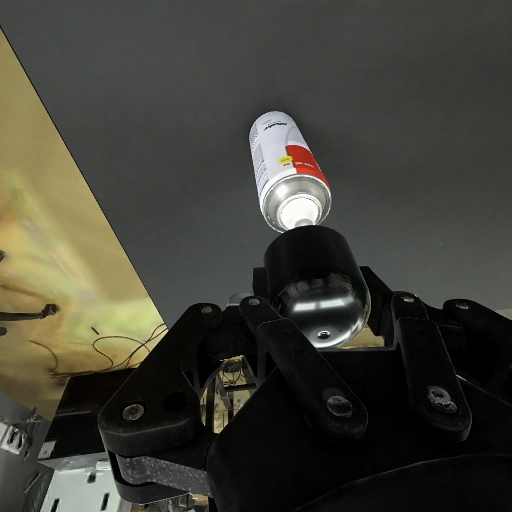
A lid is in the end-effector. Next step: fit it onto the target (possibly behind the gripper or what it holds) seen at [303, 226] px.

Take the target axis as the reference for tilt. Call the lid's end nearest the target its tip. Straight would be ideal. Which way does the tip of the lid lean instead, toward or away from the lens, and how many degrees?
Away from the lens, 4°
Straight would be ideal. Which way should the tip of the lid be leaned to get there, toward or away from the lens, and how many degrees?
Toward the lens, 4°
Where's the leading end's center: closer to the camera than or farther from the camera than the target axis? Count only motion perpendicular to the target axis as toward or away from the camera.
farther
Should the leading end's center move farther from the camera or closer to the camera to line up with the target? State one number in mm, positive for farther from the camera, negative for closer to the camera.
-3.6
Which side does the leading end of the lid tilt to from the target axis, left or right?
right
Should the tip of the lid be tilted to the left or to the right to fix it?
The tip should be tilted to the left.
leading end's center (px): (306, 261)
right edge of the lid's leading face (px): (351, 249)
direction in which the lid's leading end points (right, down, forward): [-0.01, -0.63, 0.78]
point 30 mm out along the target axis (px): (313, 257)
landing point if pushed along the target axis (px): (298, 233)
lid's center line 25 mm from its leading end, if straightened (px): (316, 293)
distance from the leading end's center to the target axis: 6.0 mm
